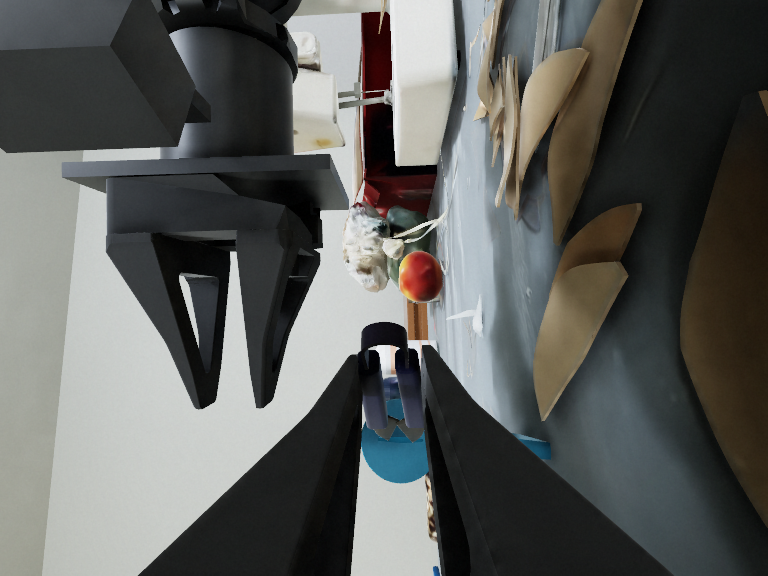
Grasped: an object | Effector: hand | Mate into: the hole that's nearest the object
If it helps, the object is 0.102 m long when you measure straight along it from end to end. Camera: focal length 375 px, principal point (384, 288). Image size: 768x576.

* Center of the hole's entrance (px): (400, 439)
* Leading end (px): (400, 441)
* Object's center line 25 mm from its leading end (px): (398, 425)
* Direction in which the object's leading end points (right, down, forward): [0.08, 0.60, 0.80]
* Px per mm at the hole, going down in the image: 2.1

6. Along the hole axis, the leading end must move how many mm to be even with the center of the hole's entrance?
Hard to tell when looking along the axis: probably 11 to 33 mm. A look from the side would help.
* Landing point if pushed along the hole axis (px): (400, 438)
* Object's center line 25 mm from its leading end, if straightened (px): (401, 448)

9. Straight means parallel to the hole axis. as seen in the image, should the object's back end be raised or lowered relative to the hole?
it should be lowered.

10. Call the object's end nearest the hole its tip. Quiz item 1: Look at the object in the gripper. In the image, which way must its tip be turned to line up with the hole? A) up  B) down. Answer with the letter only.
A

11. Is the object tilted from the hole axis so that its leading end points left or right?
Right

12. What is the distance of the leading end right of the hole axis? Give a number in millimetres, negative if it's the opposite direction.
-0.2
